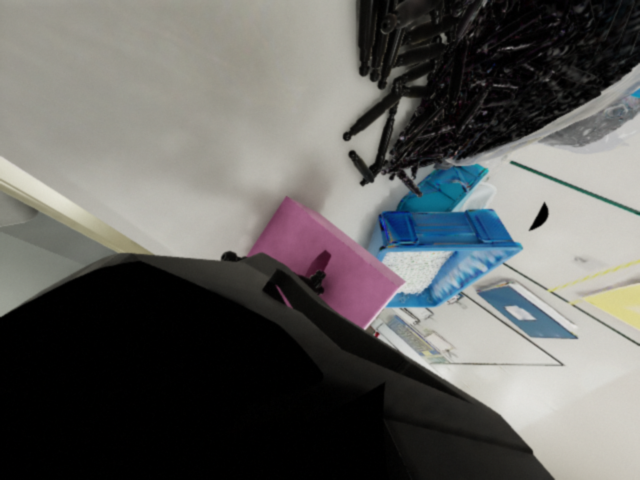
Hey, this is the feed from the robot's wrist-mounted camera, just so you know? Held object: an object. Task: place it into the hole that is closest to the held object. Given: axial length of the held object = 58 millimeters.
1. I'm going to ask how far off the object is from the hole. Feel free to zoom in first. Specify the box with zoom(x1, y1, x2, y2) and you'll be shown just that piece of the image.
zoom(190, 210, 360, 380)
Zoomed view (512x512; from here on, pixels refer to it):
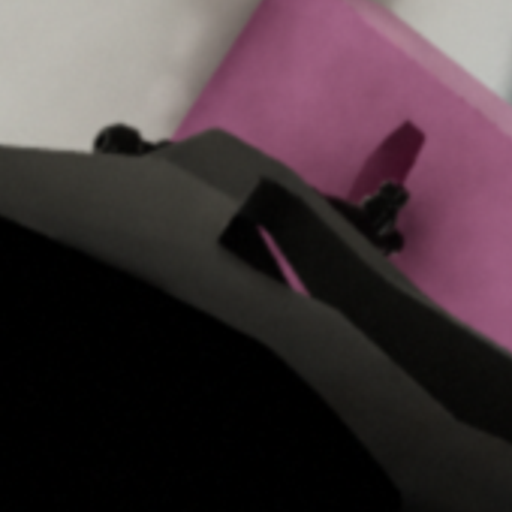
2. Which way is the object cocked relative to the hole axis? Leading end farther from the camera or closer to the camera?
closer
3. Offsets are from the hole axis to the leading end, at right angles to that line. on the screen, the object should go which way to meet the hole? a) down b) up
b
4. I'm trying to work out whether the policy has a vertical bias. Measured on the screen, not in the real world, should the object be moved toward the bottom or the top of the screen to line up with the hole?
Top
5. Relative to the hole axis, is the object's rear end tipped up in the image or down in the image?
up
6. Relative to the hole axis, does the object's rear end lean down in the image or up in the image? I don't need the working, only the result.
up
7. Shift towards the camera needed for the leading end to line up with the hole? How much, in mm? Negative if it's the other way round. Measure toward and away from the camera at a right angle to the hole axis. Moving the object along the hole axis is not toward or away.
-1.9
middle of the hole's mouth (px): (383, 172)
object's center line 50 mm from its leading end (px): (158, 161)
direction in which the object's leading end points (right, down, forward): [0.62, 0.38, 0.68]
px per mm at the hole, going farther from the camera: 4.6
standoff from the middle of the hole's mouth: 2.1 mm
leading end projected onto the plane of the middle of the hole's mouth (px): (399, 241)
